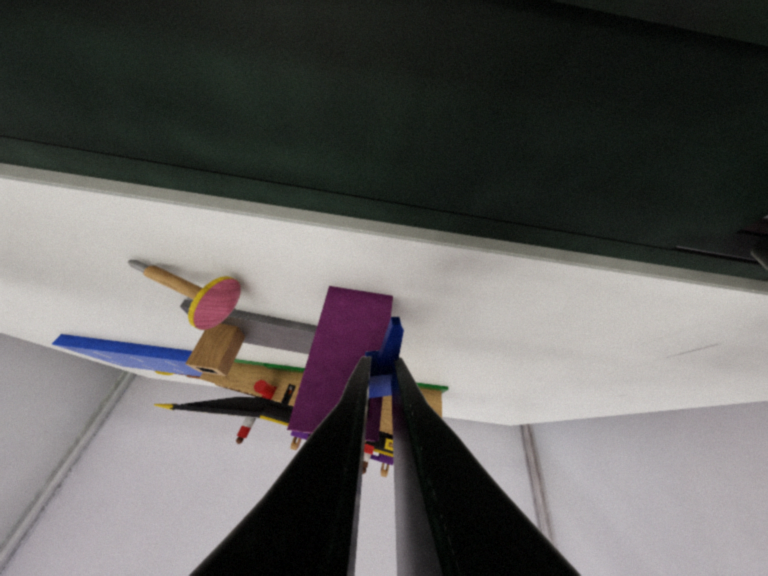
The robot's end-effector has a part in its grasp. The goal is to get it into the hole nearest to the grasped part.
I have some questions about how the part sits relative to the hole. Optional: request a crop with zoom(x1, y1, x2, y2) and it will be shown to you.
zoom(320, 310, 430, 420)
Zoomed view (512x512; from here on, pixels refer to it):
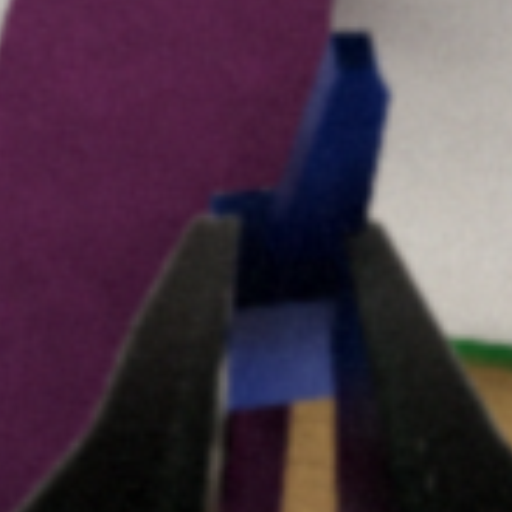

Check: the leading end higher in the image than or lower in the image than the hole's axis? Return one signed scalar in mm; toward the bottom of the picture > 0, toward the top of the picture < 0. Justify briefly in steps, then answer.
Leading end at (279, 349), hole at (178, 425)
Gap along the axis ≈ 10.6 mm
Pushed straight in, it lands at (270, 366)
Its miss has a component of 60.3 px toward the top of the picture
Scale that way ≈ 9.08 px/mm
Offset = 60.3 / 9.08 = 6.6 mm
So: -6.6

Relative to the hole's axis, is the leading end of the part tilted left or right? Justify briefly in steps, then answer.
Leading end at (279, 349)
50 mm back along its center line: (296, 112)
If it were straight, that would be at (347, 218)
The difference has a component of 48.4 px left
At about 12.73 px/mm, that's 48.4 / 12.73 = 3.8 mm
Its back end leans asin(3.8 / 50) = 4° that way, so its leading end points right
So: Right

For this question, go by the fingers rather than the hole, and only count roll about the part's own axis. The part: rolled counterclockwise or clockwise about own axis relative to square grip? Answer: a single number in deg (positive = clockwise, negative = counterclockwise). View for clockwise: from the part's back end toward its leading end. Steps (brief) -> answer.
Across its leading end, its midline runs from (217, 356) to (339, 342)
Square in the fingers, that would run from (217, 346) to (340, 351)
So it's rolled about 9° counterclockwise
So: -9

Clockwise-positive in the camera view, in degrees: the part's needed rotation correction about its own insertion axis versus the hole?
13°

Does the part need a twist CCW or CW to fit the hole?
It needs a 13° twist CW.

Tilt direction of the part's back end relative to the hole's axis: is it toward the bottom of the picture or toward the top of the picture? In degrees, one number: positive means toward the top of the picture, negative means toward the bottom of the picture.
10
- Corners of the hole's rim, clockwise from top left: (121, 351), (255, 369), (238, 503), (96, 484)
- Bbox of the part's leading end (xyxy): [213, 291, 348, 412]
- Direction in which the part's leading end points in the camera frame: [-0.04, 0.69, 0.73]
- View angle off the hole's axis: 7°
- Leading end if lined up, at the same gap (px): (181, 411)
